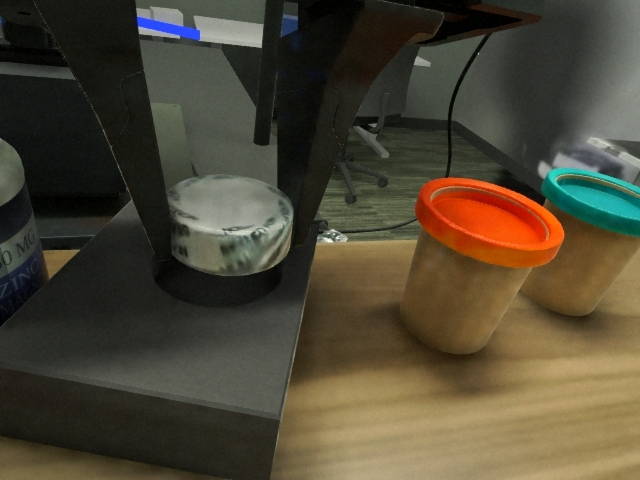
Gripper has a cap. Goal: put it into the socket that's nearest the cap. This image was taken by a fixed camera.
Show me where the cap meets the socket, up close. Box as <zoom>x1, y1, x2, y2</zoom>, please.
<zoom>80, 150, 360, 430</zoom>
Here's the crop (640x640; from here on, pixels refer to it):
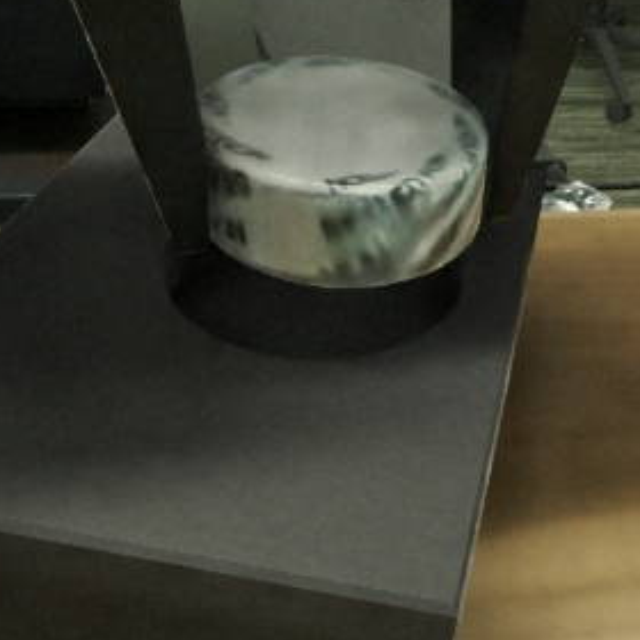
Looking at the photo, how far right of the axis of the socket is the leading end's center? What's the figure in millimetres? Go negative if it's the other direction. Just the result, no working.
3
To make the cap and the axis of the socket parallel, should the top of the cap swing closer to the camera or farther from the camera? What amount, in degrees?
Closer, 2°
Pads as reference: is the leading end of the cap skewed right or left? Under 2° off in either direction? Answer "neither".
neither
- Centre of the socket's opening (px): (320, 257)
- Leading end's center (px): (341, 214)
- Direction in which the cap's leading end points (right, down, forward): [-0.16, 0.84, 0.51]
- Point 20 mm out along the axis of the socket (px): (324, 139)
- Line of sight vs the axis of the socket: 53°
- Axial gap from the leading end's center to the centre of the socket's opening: 8 mm
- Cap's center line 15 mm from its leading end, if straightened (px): (345, 123)
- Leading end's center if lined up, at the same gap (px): (321, 214)
